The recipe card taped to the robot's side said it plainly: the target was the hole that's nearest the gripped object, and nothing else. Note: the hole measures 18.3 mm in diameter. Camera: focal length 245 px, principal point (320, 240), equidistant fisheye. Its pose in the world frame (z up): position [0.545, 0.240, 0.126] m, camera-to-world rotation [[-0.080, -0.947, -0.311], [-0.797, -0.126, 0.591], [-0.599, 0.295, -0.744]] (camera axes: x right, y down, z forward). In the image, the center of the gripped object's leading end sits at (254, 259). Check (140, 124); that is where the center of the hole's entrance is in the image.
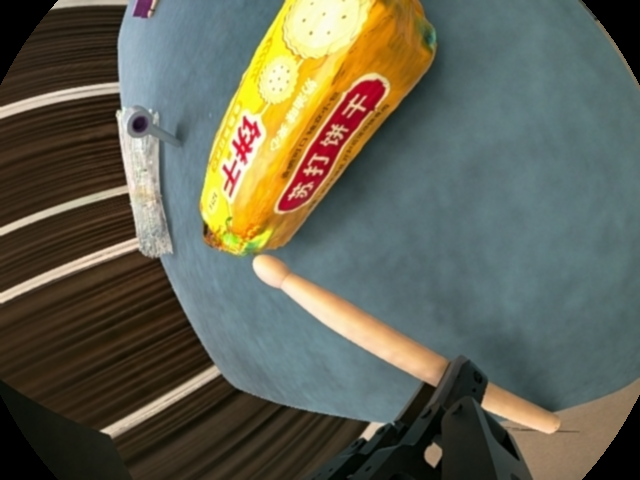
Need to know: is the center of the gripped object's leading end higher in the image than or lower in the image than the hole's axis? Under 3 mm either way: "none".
lower

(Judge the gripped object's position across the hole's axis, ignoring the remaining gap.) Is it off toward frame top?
No

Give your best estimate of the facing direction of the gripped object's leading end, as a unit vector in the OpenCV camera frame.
[-0.84, -0.51, 0.18]

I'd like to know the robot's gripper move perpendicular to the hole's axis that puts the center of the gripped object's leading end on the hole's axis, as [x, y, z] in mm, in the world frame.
[5.1, -2.9, 0.0]

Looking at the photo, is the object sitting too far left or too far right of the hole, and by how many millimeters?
Too far left, 2.8 mm

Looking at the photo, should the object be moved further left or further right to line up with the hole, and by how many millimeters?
Further right, 2.8 mm

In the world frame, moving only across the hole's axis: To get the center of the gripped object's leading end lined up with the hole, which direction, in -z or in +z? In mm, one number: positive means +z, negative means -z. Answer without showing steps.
0.0

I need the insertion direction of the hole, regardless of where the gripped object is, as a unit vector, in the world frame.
[0.49, 0.87, 0.00]

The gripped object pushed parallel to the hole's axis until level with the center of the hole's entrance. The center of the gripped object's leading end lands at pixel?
(139, 129)

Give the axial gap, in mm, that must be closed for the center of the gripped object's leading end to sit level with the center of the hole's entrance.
Hard to tell at this size: roughly 232 to 265 mm. A closer look would help.

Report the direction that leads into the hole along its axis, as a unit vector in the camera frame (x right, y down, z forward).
[-0.73, -0.58, 0.36]

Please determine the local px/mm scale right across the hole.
0.9

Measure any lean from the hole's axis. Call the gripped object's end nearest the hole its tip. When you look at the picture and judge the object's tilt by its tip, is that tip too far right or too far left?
The tip is too far left.

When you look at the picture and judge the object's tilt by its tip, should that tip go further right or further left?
The tip should go further right.

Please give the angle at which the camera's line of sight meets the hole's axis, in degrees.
19
